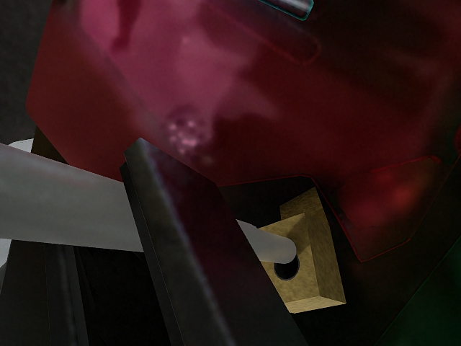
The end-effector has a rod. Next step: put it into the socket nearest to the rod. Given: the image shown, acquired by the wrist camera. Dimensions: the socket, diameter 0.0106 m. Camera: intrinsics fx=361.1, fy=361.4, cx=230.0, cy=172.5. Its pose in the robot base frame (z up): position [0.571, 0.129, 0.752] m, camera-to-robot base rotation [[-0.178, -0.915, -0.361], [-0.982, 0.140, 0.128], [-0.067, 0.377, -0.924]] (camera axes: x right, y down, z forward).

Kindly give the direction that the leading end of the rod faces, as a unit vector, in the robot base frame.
[-0.62, -0.30, -0.72]
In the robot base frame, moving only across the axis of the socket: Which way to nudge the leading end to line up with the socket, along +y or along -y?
+y
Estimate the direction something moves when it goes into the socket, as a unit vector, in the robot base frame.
[-0.69, -0.48, -0.54]
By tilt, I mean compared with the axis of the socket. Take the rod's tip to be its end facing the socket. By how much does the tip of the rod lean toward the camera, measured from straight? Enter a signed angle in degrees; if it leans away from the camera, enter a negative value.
-14.9°
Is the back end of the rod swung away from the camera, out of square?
No
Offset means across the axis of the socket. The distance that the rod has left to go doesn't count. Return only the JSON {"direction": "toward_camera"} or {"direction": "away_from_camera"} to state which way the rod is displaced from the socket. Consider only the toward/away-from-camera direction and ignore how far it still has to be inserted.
{"direction": "away_from_camera"}
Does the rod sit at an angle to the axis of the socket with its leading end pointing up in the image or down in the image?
up
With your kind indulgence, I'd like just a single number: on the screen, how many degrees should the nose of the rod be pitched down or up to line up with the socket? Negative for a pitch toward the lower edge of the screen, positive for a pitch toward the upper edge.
-3.7°
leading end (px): [284, 250]
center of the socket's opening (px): [286, 265]
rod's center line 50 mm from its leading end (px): [225, 238]
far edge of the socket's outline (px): [275, 260]
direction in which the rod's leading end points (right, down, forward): [0.45, 0.25, 0.86]
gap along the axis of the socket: 1.2 mm
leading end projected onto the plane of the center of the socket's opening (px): [286, 251]
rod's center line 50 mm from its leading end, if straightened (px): [195, 214]
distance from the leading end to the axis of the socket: 5.3 mm
